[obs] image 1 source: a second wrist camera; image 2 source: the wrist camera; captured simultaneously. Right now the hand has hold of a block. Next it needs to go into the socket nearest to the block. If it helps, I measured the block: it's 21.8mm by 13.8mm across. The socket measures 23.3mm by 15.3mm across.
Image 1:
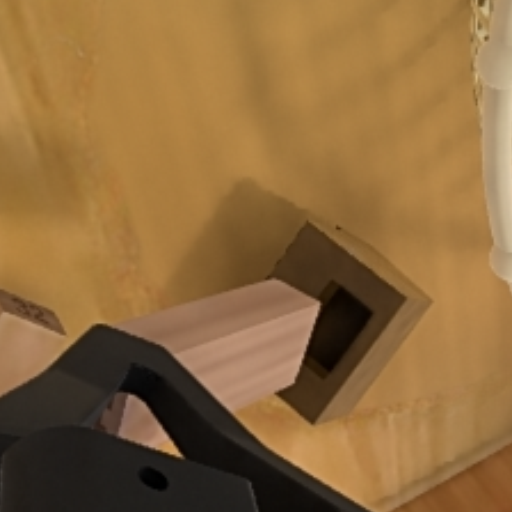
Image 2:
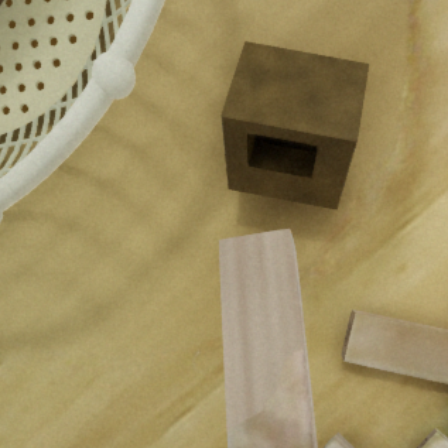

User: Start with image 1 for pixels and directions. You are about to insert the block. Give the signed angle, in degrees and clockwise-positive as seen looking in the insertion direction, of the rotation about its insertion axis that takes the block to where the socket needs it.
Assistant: +12°
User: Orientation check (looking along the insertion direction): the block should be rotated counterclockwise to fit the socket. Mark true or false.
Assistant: False
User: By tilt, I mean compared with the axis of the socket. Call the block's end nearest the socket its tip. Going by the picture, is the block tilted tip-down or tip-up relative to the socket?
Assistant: tip-up
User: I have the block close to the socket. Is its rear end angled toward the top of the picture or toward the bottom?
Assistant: Bottom
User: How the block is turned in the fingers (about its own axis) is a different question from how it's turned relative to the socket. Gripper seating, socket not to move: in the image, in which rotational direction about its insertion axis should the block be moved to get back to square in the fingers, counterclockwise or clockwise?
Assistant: Clockwise
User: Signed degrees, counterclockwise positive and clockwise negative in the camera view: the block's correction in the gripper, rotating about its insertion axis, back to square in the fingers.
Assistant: -11°
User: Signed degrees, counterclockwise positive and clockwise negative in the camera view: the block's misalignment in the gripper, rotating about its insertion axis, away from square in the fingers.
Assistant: 11°
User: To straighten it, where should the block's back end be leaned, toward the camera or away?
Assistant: It should be leaned toward the camera.
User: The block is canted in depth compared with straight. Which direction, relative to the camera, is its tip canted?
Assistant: Toward the camera
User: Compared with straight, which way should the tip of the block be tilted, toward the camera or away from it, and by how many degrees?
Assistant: Away from the camera, 12°
